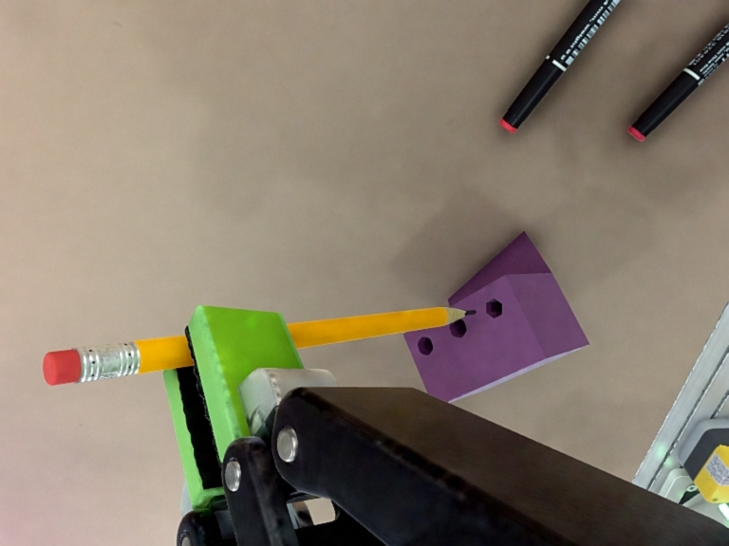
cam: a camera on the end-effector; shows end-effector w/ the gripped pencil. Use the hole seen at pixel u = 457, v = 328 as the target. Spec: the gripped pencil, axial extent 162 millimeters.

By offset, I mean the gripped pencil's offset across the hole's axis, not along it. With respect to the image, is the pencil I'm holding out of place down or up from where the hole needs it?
up
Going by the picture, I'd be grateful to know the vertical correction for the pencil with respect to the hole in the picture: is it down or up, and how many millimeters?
Down, 5.8 mm
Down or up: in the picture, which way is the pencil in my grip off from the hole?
up
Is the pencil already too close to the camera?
Yes
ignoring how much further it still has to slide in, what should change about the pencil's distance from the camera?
make it farther
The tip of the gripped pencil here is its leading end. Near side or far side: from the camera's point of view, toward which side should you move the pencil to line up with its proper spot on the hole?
Far side
